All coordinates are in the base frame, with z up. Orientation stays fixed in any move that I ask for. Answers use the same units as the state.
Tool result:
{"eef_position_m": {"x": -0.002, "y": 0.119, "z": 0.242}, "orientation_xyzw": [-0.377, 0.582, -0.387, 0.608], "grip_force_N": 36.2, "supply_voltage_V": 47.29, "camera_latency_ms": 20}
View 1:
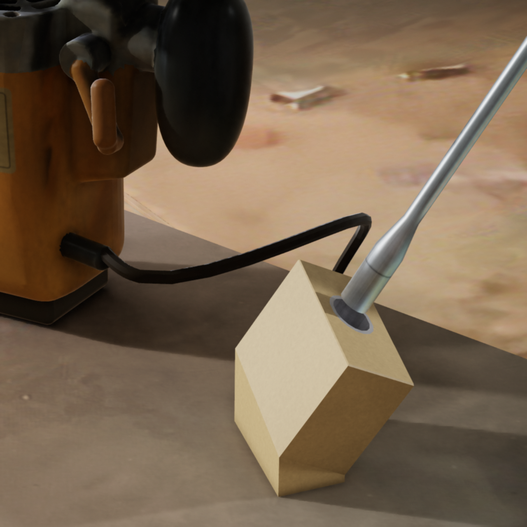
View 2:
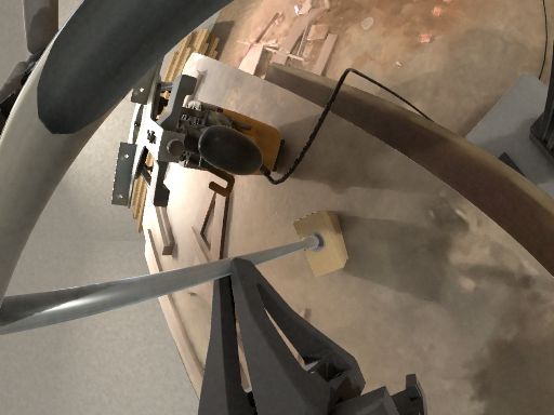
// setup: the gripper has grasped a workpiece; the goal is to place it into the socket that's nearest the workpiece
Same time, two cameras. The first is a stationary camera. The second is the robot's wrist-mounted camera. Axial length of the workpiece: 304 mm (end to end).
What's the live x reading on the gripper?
-0.002 m
